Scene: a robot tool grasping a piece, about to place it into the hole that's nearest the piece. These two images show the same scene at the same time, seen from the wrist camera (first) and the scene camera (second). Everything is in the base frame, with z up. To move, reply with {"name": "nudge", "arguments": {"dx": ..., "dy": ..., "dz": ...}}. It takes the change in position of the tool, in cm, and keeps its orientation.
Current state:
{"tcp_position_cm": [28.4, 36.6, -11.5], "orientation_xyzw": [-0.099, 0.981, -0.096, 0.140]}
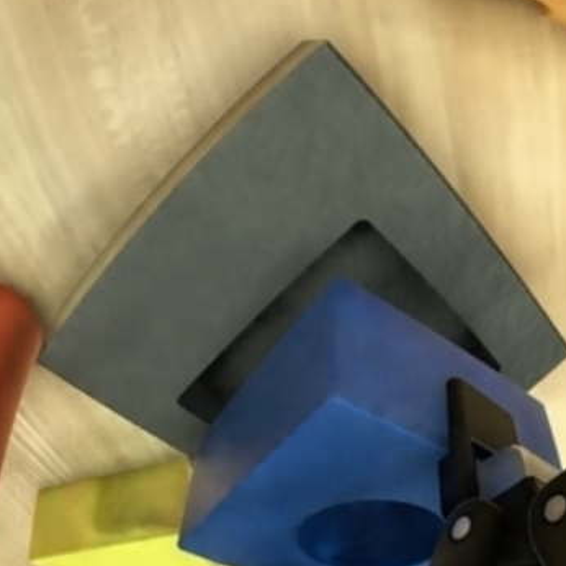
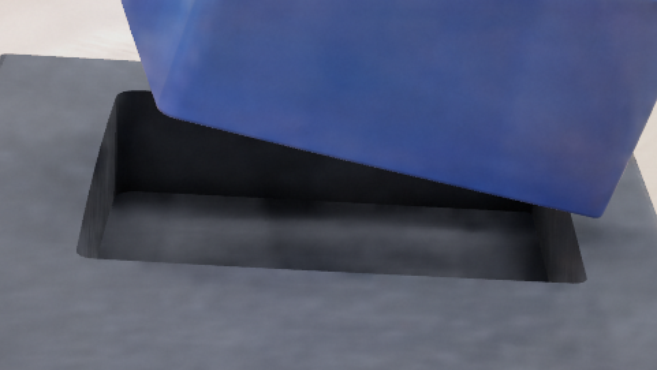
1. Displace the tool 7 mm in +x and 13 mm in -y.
{"name": "nudge", "arguments": {"dx": 0.7, "dy": -1.3, "dz": 0.0}}
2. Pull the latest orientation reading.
[-0.099, 0.981, -0.096, 0.140]
